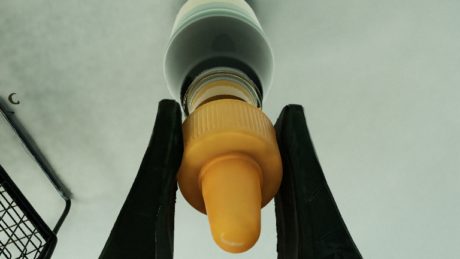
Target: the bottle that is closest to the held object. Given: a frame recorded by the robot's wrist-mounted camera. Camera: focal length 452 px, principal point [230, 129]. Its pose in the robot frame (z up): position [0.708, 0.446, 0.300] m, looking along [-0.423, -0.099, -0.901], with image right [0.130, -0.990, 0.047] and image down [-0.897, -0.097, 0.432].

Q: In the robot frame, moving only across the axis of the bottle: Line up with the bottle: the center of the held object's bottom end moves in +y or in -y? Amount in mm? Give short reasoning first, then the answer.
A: Move right ≈ -0.4 mm, along [0.20, -0.98, 0.00]
Move away from the camera ≈ 4.1 mm, along [-0.98, -0.20, 0.00]
y: -0.4 × -0.98 + 4.1 × -0.2 = -0.4 mm
Final answer: -y, 0.4 mm
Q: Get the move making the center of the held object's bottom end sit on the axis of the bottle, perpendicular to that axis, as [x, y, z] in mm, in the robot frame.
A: [-4.1, -0.4, 0.0]
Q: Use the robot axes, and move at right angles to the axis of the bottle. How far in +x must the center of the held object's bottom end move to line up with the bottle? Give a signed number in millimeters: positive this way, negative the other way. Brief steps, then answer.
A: Move right ≈ -0.4 mm, along [0.20, -0.98, 0.00]
Move away from the camera ≈ 4.1 mm, along [-0.98, -0.20, 0.00]
x: -0.4 × 0.2 + 4.1 × -0.98 = -4.1 mm
Final answer: -4.1
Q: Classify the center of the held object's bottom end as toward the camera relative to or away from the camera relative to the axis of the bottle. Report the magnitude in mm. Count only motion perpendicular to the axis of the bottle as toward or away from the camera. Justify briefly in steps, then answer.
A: Leading end at [226, 144], bottle at [224, 127]
Gap along the axis ≈ 21.4 mm
Pushed straight on, it lands at [224, 116]
Its miss has a component of 10.2 px toward the camera
Scale that way ≈ 2.51 px/mm
Offset = 10.2 / 2.51 = 4.1 mm
Final answer: Toward, 4.1 mm
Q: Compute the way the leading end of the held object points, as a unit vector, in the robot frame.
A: [0.03, 0.02, -1.00]
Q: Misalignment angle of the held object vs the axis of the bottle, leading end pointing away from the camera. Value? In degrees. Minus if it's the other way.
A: -2
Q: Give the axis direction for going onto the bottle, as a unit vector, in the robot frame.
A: [0.00, 0.00, -1.00]
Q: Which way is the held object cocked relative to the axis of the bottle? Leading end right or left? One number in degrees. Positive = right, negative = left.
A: -1
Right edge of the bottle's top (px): [259, 124]
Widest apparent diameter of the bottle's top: 70 px
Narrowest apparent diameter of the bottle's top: 63 px
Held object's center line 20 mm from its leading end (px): [230, 179]
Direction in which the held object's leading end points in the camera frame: [-0.07, -0.46, 0.88]
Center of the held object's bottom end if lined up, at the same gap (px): [226, 155]
